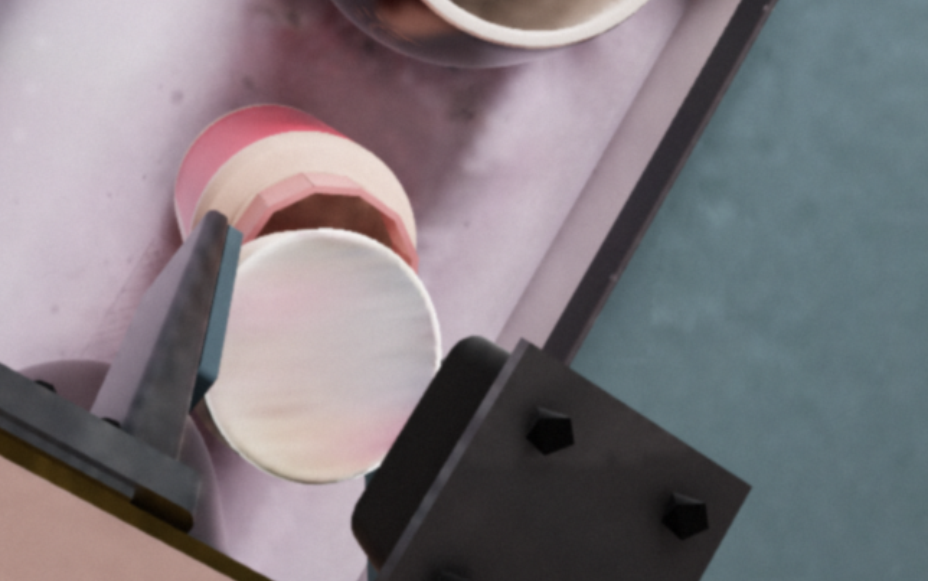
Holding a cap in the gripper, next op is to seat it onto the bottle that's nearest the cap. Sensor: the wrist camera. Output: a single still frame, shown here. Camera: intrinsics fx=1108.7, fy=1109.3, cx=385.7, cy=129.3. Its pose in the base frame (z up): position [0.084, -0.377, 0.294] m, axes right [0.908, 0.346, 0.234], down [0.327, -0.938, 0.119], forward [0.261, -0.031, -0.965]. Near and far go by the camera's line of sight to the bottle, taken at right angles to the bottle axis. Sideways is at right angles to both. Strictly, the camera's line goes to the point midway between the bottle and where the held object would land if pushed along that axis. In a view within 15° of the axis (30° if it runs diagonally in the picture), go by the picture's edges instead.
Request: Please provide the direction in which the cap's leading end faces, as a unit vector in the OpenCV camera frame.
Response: [-0.37, 0.11, 0.92]

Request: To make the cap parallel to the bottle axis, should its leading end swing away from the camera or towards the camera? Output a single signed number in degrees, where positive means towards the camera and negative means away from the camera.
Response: 7

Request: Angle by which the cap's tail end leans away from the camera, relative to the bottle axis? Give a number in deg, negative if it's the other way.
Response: -7

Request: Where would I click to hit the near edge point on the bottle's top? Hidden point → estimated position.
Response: [281, 199]

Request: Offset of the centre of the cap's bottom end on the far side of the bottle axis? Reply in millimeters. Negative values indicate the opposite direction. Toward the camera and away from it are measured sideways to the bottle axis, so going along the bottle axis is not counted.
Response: 4.3

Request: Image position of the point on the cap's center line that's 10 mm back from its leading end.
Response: [311, 351]

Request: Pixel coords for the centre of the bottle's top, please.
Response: [328, 277]

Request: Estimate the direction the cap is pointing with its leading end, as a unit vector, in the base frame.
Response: [-0.06, -0.26, -0.96]

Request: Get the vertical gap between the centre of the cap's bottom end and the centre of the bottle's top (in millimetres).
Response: 9.9

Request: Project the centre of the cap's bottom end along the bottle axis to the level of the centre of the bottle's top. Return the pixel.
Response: [286, 330]

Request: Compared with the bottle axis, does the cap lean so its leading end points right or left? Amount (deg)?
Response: 14° left

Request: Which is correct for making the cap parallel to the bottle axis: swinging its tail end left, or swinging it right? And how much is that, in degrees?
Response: 14° left

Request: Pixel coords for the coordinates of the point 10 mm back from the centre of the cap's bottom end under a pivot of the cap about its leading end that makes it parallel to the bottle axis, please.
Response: [303, 365]

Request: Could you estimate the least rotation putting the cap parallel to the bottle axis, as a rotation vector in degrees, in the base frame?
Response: [15, -3, 0]

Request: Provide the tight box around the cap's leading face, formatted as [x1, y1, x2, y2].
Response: [179, 231, 400, 465]

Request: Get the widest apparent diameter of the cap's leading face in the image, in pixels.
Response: 236

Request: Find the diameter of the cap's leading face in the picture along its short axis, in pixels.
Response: 219

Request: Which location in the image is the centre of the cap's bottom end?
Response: [294, 346]
